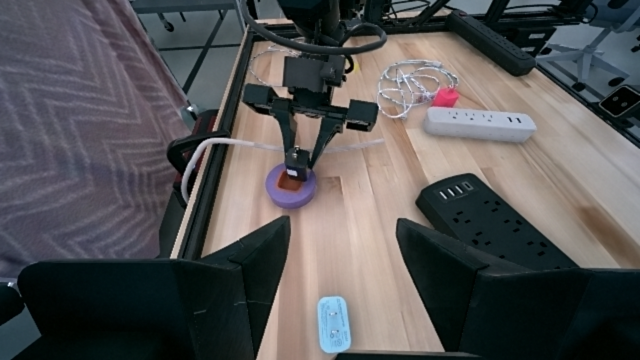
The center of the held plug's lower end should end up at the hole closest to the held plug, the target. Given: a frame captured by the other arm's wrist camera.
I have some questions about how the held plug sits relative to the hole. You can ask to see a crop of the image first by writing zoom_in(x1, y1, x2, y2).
zoom_in(230, 120, 330, 220)
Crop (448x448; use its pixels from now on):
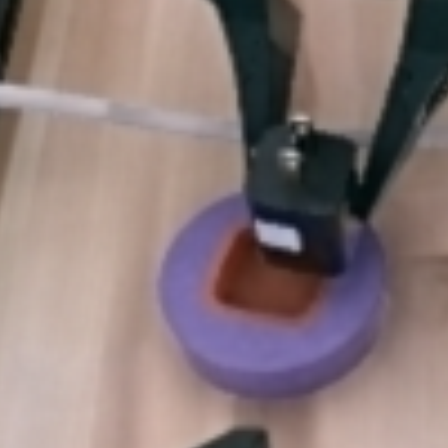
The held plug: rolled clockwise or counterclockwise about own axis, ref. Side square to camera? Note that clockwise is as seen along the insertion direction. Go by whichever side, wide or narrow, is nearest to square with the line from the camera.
Clockwise
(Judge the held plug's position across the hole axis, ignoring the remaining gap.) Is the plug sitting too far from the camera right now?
Yes
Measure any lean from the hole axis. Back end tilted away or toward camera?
toward
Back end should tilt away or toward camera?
away
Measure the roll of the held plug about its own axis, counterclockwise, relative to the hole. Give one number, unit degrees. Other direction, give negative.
+1.0
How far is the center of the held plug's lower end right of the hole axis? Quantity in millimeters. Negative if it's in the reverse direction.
+15.3
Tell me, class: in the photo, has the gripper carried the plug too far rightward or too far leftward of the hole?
It has carried it too far rightward.
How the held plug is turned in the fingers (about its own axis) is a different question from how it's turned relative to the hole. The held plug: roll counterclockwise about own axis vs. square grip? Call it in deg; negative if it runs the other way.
-0.3
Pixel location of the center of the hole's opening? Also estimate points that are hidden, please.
[272, 270]
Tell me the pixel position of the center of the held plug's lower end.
[311, 235]
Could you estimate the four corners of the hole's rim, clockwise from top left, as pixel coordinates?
[240, 222], [335, 240], [306, 322], [205, 302]
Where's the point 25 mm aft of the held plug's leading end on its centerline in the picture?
[304, 193]
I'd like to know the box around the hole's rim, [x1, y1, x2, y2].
[205, 222, 335, 322]
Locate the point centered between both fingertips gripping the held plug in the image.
[312, 212]
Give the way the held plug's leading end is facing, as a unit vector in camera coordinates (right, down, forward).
[0.00, 0.49, 0.87]
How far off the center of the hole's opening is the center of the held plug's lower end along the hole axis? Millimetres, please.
Can't tell exactly at this size: about 0 to 29 mm. A closer look would settle it.
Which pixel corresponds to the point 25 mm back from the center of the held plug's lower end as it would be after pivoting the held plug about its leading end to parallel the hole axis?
[303, 186]
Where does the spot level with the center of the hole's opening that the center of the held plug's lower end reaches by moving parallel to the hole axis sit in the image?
[314, 249]
